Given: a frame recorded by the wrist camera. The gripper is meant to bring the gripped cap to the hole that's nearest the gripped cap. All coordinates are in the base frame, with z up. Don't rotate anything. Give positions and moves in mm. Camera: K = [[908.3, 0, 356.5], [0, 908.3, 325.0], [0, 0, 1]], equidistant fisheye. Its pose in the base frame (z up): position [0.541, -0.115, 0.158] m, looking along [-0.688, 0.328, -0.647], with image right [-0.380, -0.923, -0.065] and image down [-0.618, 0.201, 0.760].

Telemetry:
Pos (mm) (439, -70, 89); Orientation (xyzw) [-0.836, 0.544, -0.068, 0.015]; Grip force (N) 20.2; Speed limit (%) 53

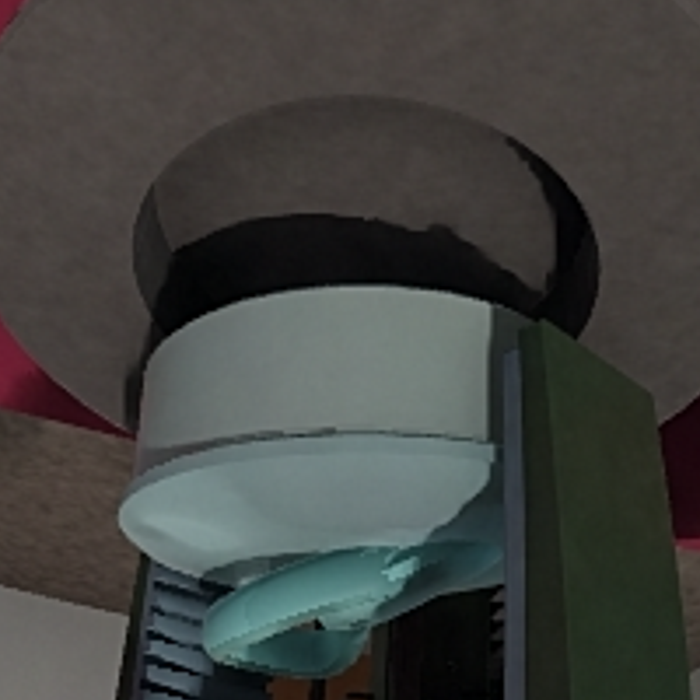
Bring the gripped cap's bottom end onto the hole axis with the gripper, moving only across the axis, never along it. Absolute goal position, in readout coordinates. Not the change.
(452, -75, 89)
